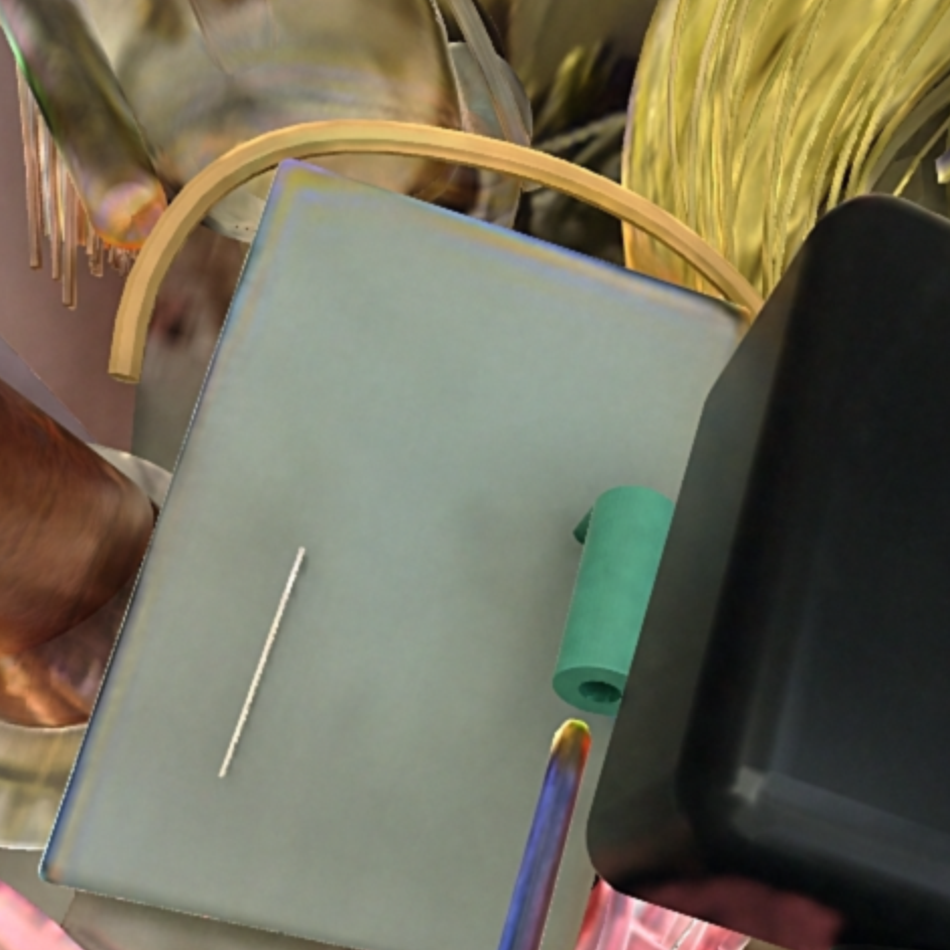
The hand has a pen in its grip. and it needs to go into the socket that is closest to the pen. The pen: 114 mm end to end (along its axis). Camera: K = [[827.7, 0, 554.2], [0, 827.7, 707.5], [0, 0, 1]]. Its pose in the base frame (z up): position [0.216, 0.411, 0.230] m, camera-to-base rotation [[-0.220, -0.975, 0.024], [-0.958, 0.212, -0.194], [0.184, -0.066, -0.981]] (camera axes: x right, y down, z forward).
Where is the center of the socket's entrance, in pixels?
[599, 692]

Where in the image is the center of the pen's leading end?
[576, 724]

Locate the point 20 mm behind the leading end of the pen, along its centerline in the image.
[555, 805]

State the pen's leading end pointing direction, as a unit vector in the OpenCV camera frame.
[0.24, -0.89, 0.38]

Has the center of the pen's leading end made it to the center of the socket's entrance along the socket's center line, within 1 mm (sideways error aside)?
No

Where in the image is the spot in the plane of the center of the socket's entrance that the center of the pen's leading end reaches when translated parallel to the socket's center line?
[582, 696]

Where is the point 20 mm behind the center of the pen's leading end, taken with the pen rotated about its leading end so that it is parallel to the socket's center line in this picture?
[559, 804]

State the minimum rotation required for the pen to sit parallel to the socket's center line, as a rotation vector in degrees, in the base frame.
[3, 4, 1]

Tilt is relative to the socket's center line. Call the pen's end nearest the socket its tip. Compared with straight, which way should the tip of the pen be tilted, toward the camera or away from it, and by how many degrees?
Away from the camera, 4°

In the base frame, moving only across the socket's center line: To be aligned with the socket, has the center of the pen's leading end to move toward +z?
Yes

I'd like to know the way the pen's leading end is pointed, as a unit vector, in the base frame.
[0.83, -0.50, -0.27]

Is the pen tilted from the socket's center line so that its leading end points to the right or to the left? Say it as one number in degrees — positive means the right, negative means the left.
+2

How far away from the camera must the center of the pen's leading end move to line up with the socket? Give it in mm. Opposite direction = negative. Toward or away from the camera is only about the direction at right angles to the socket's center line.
-4

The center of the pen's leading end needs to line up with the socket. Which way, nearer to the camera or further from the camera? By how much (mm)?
4 mm nearer

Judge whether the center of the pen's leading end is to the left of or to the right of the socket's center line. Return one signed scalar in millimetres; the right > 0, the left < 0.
-4

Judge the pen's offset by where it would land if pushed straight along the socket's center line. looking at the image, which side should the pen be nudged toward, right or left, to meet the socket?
right

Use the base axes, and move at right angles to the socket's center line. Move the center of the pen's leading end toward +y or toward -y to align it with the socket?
-y
